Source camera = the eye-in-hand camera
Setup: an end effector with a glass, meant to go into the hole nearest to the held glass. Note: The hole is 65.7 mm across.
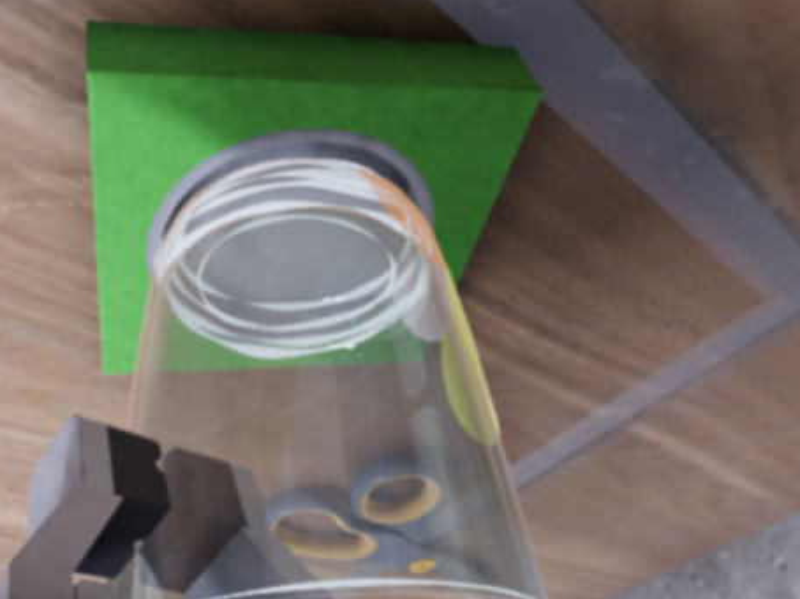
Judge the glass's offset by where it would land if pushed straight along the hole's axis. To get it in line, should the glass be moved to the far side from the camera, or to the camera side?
To the far side from the camera, 10 mm.
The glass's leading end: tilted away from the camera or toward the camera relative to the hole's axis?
toward
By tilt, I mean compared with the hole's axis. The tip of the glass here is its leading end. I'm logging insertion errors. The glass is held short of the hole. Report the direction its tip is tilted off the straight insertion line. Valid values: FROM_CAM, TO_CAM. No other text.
TO_CAM
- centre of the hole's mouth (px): [293, 250]
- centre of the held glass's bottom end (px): [295, 237]
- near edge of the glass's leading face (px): [272, 154]
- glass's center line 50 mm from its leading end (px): [310, 434]
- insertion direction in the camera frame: [-0.17, -0.77, 0.62]
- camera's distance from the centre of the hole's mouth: 19.4 cm
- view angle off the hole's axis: 45°
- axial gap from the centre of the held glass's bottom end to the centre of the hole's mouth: 6 mm
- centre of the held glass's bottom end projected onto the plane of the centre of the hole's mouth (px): [290, 220]
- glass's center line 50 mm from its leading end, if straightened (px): [339, 412]
